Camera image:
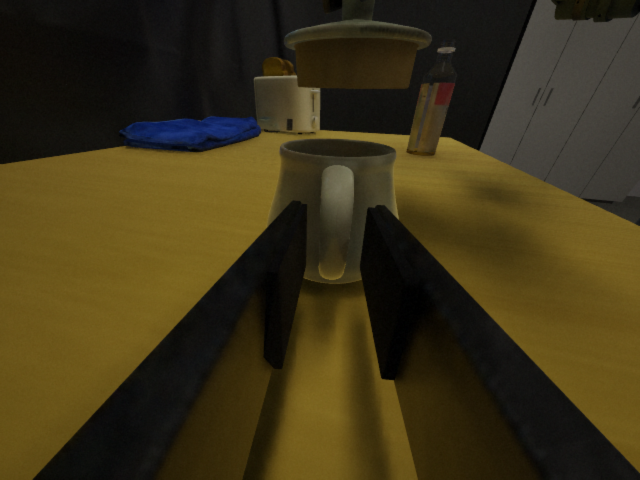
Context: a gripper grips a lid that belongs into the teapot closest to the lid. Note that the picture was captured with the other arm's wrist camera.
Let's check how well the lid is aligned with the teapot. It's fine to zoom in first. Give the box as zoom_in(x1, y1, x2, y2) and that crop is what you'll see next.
zoom_in(230, 0, 460, 230)
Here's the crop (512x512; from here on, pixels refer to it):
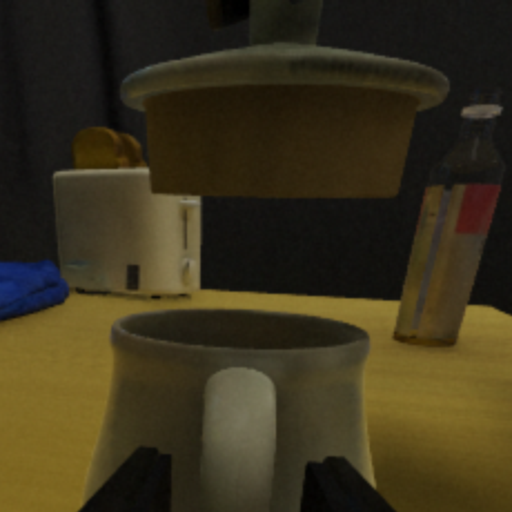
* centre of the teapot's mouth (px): [239, 325]
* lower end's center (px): [271, 194]
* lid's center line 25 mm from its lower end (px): [283, 33]
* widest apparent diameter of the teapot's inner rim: 241 px
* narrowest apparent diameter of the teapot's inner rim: 38 px
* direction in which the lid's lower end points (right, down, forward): [-0.01, 0.81, 0.58]
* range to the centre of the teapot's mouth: 13.1 cm
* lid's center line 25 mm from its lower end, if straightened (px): [285, 36]
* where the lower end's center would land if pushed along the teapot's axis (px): [259, 325]

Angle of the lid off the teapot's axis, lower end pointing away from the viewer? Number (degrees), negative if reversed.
+4.1

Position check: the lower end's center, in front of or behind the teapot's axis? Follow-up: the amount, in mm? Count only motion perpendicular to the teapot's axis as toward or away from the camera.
Hard to tell from this view: somewhere between 9.0 mm in front and 6.0 mm behind. A closer look or another angle would help.
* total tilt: 4.2°
